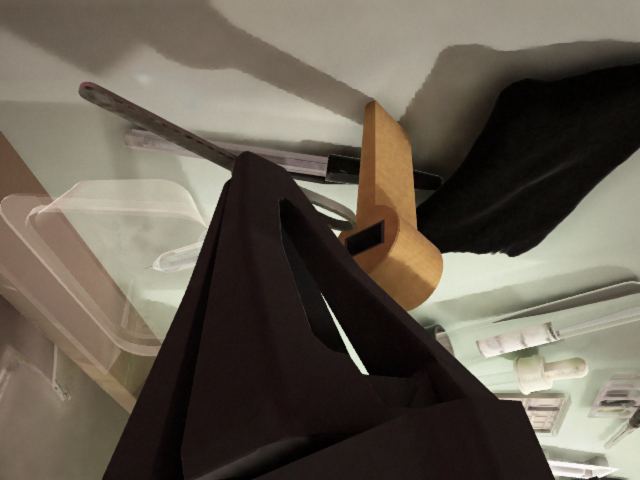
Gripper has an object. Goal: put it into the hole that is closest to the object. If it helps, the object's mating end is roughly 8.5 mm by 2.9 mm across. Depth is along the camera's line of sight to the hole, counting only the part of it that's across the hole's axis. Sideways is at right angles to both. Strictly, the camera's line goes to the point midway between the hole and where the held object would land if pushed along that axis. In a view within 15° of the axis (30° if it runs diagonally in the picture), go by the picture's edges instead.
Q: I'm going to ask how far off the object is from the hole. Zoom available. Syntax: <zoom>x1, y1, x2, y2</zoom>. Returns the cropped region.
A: <zoom>300, 150, 430, 280</zoom>
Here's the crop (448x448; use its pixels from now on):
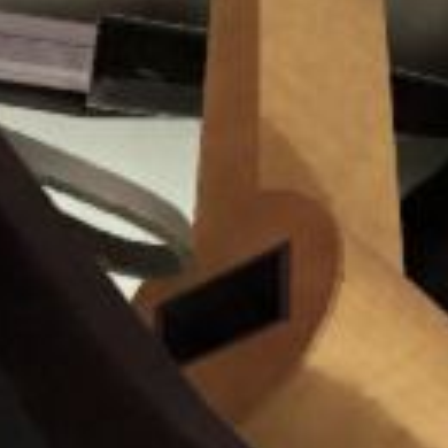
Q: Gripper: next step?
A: Swing the object's rear end 9° toward the top of the picture and 10° away from the viewer, pivoting on its leading end. Roll it 2° anticlockwise, as seen from its rear end. Shift the object 3.0 mm toward the viewer. Then guide it straight in.
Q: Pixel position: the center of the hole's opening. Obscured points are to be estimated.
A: (219, 311)
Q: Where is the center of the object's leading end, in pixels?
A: (181, 259)
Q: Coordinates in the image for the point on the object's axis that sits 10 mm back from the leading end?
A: (103, 220)
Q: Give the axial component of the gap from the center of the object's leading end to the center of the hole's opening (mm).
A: 4.5 mm
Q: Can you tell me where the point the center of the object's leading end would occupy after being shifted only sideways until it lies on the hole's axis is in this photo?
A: (186, 285)
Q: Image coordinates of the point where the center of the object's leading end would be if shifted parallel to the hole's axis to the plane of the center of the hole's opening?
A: (214, 286)
